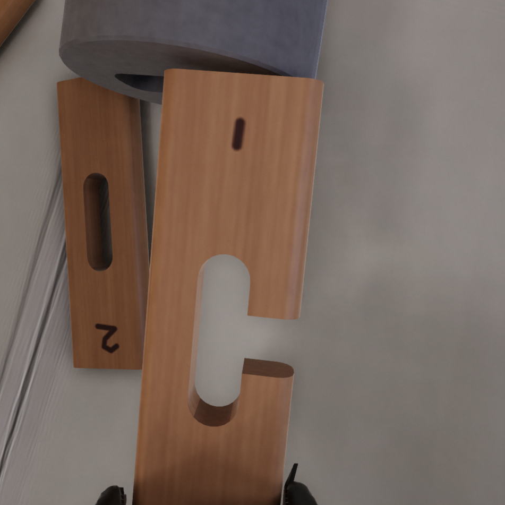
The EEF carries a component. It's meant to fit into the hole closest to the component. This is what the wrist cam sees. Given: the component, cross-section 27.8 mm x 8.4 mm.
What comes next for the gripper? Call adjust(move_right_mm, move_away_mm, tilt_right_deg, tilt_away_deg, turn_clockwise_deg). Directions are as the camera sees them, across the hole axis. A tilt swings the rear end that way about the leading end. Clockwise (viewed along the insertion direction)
adjust(-10.3, 21.0, -4, -1, -14)

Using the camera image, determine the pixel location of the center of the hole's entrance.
(188, 86)

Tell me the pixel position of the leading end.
(243, 79)

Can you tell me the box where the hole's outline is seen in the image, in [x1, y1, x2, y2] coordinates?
[114, 73, 263, 99]

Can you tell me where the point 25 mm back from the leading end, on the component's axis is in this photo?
(230, 221)

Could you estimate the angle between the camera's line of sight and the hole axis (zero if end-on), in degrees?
77

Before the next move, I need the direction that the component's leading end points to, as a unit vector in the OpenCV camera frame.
[0.09, -0.99, -0.09]

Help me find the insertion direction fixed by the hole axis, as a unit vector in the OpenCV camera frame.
[0.15, -0.99, -0.06]

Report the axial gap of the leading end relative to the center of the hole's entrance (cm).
0.2

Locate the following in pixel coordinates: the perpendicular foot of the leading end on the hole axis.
(187, 96)
